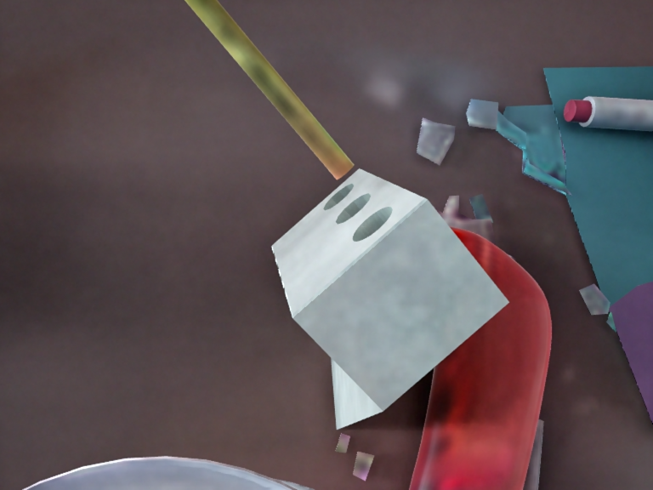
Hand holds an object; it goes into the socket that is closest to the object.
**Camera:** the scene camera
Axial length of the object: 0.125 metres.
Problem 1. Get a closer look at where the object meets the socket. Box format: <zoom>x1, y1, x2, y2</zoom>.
<zoom>290, 100, 460, 270</zoom>
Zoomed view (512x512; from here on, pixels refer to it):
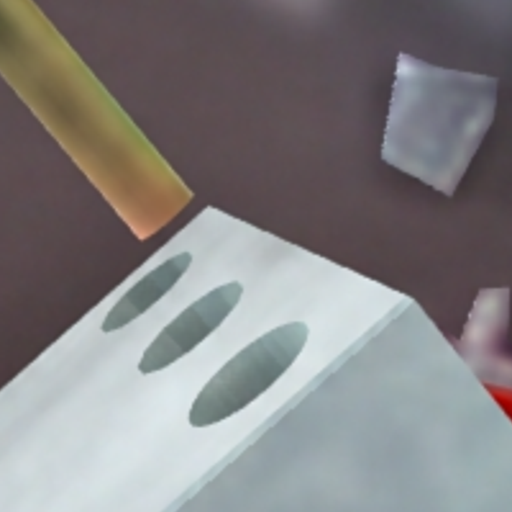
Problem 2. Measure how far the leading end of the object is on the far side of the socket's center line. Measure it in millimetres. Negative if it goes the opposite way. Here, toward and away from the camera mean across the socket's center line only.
1
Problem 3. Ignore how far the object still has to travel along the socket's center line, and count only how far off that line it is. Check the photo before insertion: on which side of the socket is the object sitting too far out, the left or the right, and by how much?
The right, 5 mm
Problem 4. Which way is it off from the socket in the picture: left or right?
Right
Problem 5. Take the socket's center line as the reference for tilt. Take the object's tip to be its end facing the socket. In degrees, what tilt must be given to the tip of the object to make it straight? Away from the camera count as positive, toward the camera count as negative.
+4°
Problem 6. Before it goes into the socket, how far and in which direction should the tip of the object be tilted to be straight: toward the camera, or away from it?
4° away from the camera
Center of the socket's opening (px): x=190, y=327
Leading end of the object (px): x=166, y=217
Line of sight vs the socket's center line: 75°
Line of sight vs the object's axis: 82°
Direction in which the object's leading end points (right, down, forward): [0.64, 0.73, 0.22]
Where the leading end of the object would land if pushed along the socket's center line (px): x=227, y=290
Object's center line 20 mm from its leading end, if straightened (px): x=13, y=33
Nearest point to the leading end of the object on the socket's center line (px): x=127, y=253
